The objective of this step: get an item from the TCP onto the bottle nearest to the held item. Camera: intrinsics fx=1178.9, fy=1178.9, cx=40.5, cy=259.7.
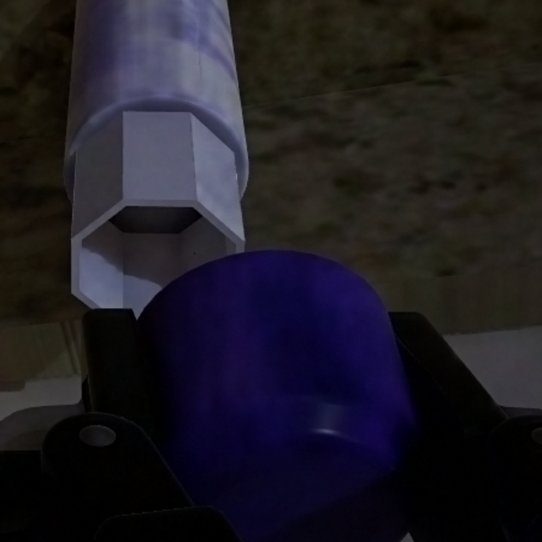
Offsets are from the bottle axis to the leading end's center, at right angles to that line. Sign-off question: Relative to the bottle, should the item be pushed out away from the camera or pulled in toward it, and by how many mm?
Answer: Out away from the camera, 13.4 mm
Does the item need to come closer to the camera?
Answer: No.
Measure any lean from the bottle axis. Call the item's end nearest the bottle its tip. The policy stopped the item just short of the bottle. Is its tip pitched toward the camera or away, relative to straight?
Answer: Its tip is pitched toward the camera.
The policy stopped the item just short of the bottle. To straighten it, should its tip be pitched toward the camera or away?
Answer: Its tip should be pitched away from the camera.
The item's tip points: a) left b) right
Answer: a
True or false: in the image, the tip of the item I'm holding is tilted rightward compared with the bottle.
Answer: False
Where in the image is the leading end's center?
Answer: (256, 339)
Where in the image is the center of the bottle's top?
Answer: (157, 267)
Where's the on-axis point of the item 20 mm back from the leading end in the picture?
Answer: (278, 452)
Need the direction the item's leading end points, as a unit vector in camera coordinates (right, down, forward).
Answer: [-0.01, -0.67, 0.74]
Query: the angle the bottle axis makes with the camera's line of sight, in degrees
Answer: 39
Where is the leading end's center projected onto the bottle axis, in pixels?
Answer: (161, 411)
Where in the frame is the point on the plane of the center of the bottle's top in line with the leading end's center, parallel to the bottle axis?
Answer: (238, 197)
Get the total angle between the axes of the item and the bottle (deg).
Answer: 5
